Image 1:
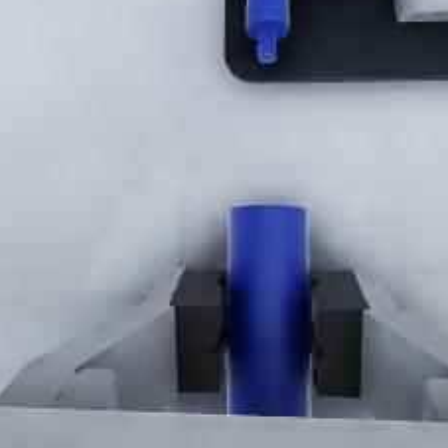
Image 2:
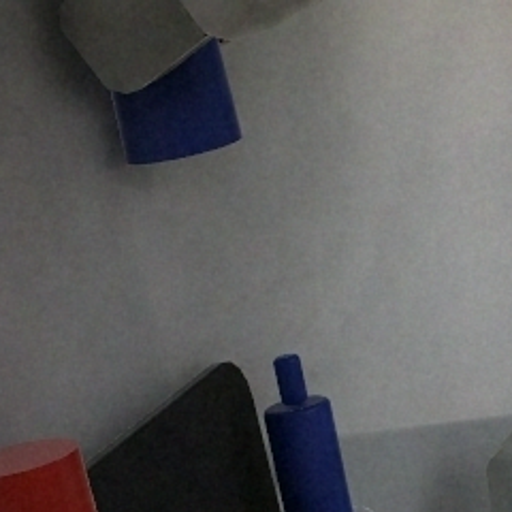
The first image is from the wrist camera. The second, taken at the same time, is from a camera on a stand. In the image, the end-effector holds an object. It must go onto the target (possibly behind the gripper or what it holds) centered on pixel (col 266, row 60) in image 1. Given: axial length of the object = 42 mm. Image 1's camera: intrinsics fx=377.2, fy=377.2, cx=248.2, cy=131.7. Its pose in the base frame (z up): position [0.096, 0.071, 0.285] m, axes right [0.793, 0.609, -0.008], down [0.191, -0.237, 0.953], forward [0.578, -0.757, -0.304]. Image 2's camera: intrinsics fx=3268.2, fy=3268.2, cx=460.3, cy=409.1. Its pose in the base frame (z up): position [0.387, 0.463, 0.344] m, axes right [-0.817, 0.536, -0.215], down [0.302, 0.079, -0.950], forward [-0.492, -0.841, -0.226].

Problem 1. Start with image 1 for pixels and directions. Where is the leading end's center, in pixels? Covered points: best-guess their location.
[268, 210]
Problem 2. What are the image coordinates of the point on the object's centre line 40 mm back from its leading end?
[268, 406]
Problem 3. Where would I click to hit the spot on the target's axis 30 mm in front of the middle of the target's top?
[267, 180]
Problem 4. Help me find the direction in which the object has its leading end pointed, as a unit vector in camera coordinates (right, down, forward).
[0.01, -0.95, 0.31]
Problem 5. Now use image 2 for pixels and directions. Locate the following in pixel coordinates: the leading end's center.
[184, 149]
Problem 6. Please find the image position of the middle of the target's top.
[285, 355]
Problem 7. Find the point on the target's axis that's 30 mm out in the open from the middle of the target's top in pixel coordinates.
[242, 174]
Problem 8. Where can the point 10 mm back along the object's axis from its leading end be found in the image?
[170, 87]
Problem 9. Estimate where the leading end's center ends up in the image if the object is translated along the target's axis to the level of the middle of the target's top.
[236, 363]
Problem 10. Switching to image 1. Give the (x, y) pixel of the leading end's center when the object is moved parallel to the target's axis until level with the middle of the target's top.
[266, 75]
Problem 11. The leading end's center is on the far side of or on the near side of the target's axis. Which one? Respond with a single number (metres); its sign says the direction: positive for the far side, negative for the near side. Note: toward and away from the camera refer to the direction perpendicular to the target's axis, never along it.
0.0086
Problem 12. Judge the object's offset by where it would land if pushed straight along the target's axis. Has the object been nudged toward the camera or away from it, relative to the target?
Away from it
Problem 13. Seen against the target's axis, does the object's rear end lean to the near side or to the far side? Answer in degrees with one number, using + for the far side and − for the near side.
0
